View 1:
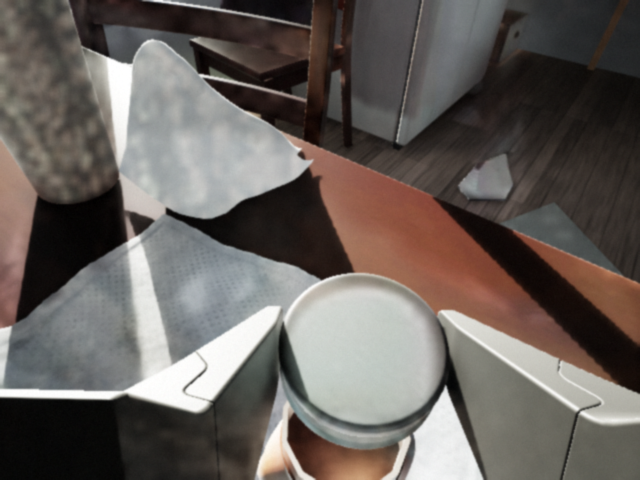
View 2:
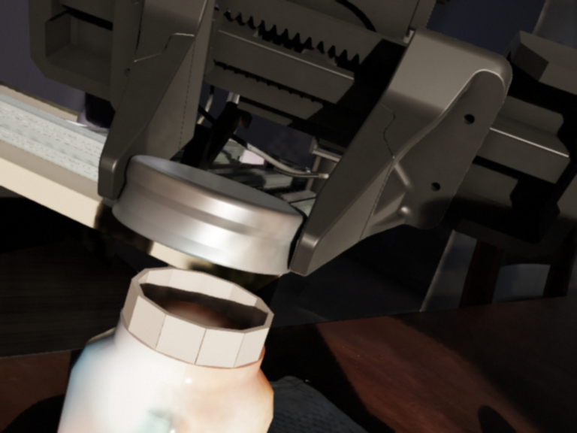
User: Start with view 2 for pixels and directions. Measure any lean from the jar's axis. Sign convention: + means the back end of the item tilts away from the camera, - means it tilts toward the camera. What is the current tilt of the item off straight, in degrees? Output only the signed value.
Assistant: +5

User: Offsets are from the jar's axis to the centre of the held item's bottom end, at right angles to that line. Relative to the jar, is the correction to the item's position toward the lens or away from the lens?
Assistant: Away from the lens

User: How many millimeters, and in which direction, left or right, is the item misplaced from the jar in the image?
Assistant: 4.3 mm, left

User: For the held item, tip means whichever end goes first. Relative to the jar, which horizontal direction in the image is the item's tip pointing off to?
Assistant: Left

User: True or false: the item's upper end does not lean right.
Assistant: false

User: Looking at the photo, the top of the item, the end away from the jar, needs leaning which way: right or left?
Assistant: left
